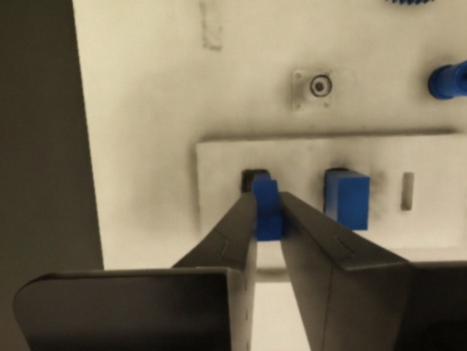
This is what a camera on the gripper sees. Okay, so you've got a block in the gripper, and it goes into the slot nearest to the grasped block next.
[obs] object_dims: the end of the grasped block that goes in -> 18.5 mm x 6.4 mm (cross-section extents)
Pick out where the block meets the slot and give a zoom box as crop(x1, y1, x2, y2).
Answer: crop(190, 140, 320, 270)
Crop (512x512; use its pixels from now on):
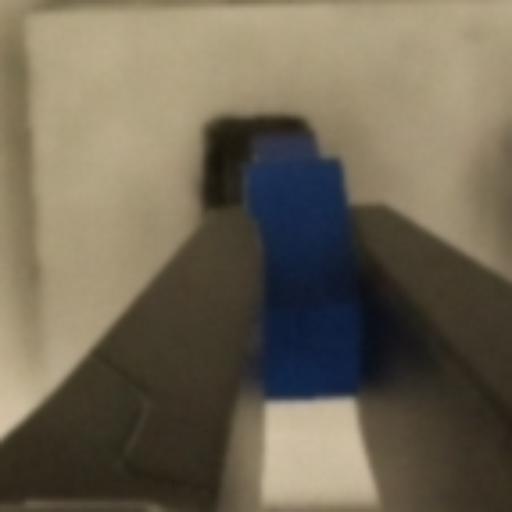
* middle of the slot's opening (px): (257, 224)
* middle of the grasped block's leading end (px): (285, 210)
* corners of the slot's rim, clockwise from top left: (221, 138), (290, 137), (292, 307), (226, 308)
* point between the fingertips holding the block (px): (286, 258)
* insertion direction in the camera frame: [0.02, -0.18, 0.98]
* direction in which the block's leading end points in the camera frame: [0.01, -0.41, 0.91]
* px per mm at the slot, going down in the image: 8.7
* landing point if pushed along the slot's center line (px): (282, 200)
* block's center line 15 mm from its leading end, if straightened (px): (297, 248)
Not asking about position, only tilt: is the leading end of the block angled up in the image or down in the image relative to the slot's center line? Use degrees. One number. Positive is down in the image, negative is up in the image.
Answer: -14
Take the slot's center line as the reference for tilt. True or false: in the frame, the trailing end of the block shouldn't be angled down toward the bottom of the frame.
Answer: True
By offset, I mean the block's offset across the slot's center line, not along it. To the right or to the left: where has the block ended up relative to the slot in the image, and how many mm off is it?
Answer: To the right, 2.8 mm
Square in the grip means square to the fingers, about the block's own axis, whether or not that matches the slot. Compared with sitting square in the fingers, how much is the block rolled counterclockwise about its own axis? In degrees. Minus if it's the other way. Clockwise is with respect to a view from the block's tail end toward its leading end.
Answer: 1
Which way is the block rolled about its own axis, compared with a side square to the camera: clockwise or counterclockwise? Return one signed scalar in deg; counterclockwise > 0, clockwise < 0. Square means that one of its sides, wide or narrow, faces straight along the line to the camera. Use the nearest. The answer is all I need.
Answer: -7
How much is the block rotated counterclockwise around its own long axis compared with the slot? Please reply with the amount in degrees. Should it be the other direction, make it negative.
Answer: 2
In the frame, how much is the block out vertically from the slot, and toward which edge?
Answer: 2.7 mm, toward the top edge
